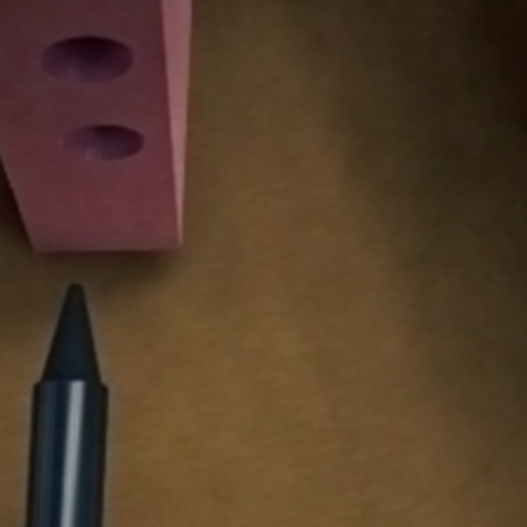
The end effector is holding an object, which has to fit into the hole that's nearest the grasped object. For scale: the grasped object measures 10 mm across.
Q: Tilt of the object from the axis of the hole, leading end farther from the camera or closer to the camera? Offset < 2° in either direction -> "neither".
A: neither

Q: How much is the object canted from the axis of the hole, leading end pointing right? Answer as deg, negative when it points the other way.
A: -0.4

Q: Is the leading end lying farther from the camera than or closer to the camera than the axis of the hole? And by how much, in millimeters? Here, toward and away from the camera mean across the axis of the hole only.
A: farther, 4.4 mm

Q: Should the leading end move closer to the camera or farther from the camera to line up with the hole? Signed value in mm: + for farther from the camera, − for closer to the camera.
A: -4.4
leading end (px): [75, 284]
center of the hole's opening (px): [87, 60]
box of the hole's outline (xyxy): [39, 36, 135, 82]
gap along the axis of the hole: 29.9 mm
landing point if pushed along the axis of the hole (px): [87, 76]
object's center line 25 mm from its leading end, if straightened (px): [65, 467]
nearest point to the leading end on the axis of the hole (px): [74, 273]
